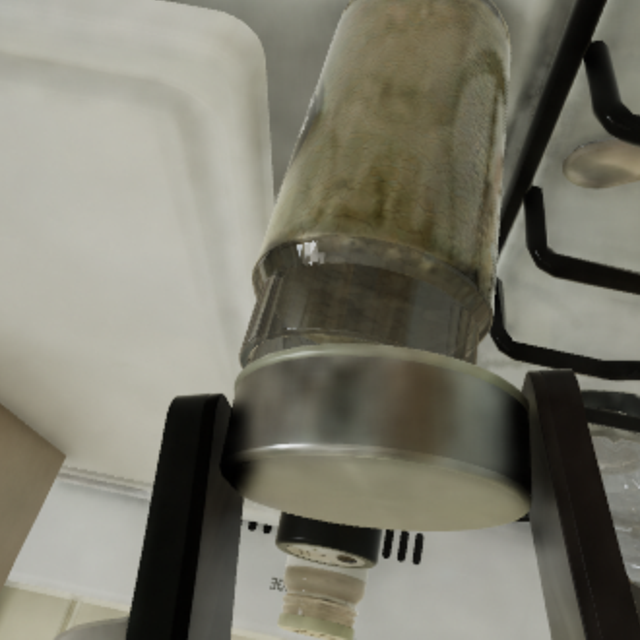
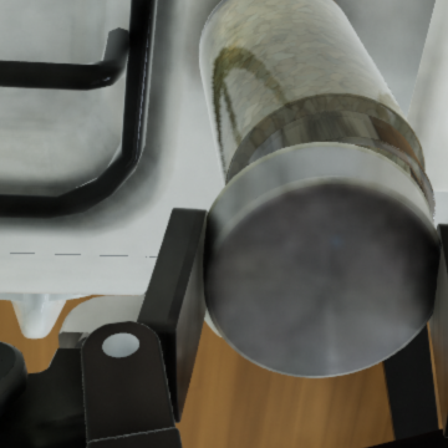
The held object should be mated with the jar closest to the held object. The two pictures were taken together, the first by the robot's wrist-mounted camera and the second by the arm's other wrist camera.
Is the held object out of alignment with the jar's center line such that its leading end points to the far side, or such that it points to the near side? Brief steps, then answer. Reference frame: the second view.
If it were straight, the held object would be seen about 36° from end-on
It's seen about 34° from end-on
Its rear end leans 36 - 34 = 2° to the near side, so its leading end points to the far side
Answer: far side
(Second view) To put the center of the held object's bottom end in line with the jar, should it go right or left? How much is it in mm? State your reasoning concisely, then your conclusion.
Leading end at (318, 244), jar at (341, 223)
Gap along the axis ≈ 2.9 mm
Pushed straight on, it lands at (315, 236)
Its miss has a component of 29.0 px left
Scale that way ≈ 5.07 px/mm
Offset = 29.0 / 5.07 = 5.7 mm
Answer: right, 5.7 mm
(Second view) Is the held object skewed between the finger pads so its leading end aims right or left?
left
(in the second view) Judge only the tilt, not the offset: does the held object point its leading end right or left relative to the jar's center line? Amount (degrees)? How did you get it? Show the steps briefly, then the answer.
Leading end at (318, 244)
10 mm back along its center line: (324, 273)
If it were straight, that would be at (328, 274)
The difference has a component of 3.3 px left
At about 5.39 px/mm, that's 3.3 / 5.39 = 0.6 mm
Its rear end leans asin(0.6 / 10) = 3° that way, so its leading end points right
Answer: right, 3°
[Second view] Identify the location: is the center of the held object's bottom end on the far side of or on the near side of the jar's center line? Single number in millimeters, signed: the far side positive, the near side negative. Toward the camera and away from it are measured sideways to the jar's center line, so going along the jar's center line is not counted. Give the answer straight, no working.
0.7
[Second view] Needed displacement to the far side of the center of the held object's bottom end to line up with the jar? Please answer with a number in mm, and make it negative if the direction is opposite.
-0.7
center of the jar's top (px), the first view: (354, 386)
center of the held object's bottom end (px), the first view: (381, 403)
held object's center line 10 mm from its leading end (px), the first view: (375, 471)
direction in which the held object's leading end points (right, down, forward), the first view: [0.09, -0.78, 0.62]
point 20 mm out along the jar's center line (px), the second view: (364, 284)
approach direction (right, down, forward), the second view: [-0.19, -0.49, 0.85]
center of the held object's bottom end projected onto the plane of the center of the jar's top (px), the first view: (384, 385)
